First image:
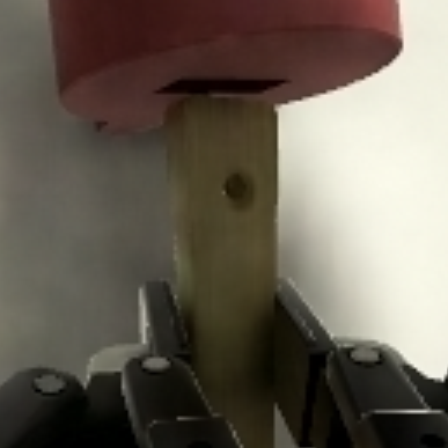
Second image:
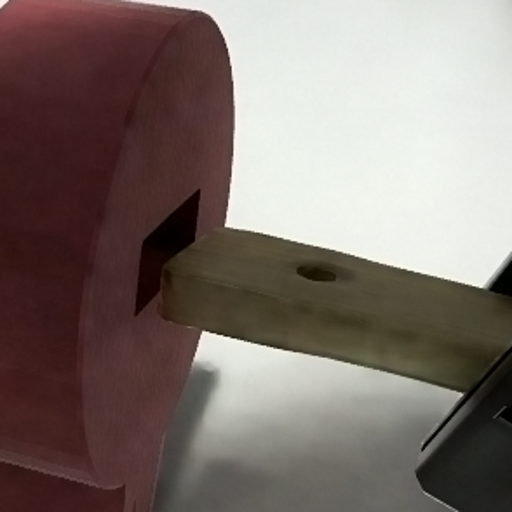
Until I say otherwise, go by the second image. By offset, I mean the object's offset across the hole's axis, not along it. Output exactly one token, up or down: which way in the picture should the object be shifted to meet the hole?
up

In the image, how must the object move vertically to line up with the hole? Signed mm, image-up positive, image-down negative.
+2.3 mm

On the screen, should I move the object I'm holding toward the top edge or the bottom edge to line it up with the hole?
top

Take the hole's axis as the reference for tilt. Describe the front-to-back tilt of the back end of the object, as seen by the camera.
Leaning toward the camera

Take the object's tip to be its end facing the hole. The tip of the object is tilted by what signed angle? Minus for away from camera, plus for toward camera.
-5°

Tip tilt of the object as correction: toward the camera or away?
As correction, the tip should be tilted 5° toward the camera.

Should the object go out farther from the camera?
No

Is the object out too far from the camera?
Yes

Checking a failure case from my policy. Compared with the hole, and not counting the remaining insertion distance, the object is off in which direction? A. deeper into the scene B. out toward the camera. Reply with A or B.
A
